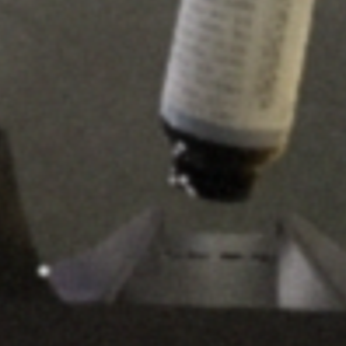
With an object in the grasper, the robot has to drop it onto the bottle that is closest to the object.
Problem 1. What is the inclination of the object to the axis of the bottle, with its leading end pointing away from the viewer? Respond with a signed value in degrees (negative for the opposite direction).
23
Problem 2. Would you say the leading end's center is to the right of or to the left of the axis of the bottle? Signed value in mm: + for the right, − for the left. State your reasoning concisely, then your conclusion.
Leading end at (221, 235), bottle at (212, 183)
Gap along the axis ≈ 7.6 mm
Pushed straight on, it lands at (229, 191)
Its miss has a component of 17.8 px to the right
Scale that way ≈ 5.52 px/mm
Offset = 17.8 / 5.52 = 3.2 mm
So: 3.2
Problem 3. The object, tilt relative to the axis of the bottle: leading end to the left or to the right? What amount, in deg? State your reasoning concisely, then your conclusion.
Leading end at (221, 235)
10 mm back along its center line: (218, 301)
If it were straight, that would be at (210, 293)
The difference has a component of 9.6 px to the right
At about 5.73 px/mm, that's 9.6 / 5.73 = 1.7 mm
Its tail end leans asin(1.7 / 10) = 10° that way, so its leading end points to the left
So: 10 deg left
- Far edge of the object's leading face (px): (224, 236)
